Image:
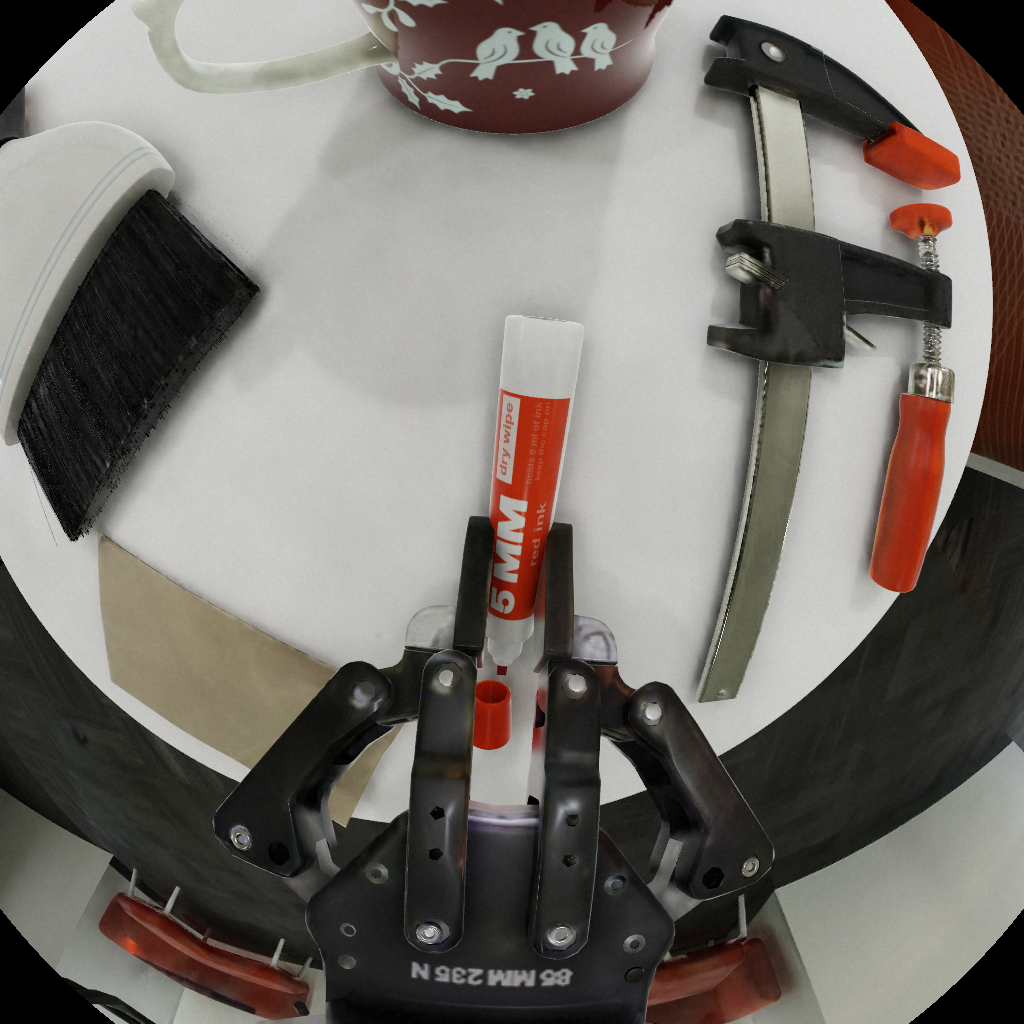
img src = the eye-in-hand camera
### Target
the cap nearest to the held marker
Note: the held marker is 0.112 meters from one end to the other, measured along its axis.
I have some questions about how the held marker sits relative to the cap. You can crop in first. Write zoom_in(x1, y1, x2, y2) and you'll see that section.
zoom_in(430, 590, 600, 760)
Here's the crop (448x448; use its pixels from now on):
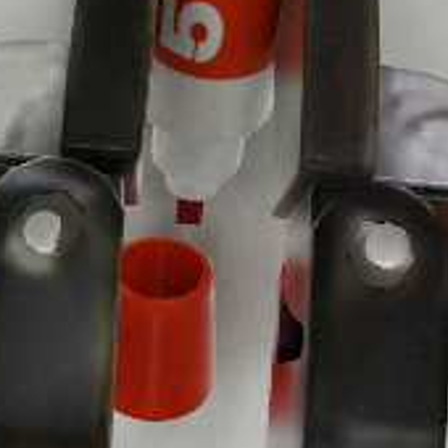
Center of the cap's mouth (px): x=160, y=269
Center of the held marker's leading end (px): x=188, y=215
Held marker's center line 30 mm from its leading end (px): x=211, y=42
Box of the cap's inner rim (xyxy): [117, 241, 203, 299]
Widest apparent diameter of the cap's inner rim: 86 px
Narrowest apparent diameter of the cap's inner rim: 57 px
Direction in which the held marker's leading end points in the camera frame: [-0.10, 0.88, 0.46]
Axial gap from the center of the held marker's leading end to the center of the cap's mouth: 13.4 mm
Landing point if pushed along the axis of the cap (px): x=182, y=288
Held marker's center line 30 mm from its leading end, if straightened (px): x=204, y=22
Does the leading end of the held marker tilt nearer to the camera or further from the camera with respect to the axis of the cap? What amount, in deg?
Further, 7.6°
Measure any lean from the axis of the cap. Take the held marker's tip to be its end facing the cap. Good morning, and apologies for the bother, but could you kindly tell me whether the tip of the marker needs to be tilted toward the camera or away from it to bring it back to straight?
Toward
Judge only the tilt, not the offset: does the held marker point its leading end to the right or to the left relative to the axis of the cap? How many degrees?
Left, 1.6°
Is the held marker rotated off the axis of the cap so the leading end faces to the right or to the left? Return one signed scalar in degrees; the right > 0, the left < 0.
-1.6
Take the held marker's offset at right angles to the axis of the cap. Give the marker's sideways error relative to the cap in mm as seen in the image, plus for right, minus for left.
+3.2 mm
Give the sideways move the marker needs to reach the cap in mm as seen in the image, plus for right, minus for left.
-3.2 mm
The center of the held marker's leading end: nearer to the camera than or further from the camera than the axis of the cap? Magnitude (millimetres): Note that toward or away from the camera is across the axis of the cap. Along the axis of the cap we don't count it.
Nearer, 3.5 mm
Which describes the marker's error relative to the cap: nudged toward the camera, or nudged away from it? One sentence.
It's nudged toward the camera.
